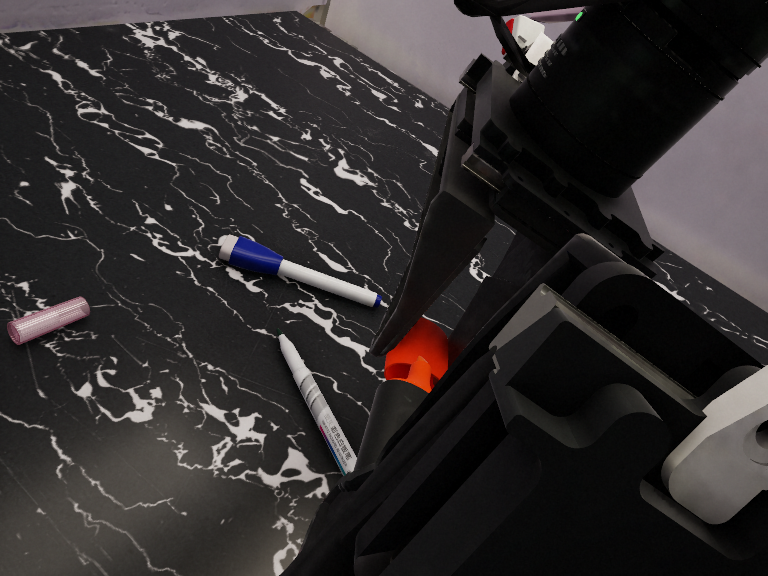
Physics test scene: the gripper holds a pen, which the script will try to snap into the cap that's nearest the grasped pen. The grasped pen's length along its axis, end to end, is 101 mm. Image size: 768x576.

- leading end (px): (423, 358)
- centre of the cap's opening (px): (415, 383)
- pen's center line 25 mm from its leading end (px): (413, 401)
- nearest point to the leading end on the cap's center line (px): (414, 388)
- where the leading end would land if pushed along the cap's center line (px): (423, 353)
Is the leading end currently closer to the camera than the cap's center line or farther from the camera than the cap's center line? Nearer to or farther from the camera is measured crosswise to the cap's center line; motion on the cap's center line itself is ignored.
closer
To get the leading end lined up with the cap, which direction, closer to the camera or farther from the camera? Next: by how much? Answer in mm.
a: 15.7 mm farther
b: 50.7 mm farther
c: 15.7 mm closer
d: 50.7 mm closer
a
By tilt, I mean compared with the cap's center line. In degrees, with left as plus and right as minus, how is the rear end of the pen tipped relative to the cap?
+3.2°
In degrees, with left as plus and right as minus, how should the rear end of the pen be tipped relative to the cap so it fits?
-3.2°
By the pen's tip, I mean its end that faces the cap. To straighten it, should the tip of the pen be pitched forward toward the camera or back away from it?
The tip should be pitched forward toward the camera.
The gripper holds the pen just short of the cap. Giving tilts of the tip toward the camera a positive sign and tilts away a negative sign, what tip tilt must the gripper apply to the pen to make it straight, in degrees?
+4.6°
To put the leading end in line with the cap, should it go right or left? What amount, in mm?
left, 1.8 mm
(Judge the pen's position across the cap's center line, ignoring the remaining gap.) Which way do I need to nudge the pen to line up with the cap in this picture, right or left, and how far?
Left, 1.8 mm
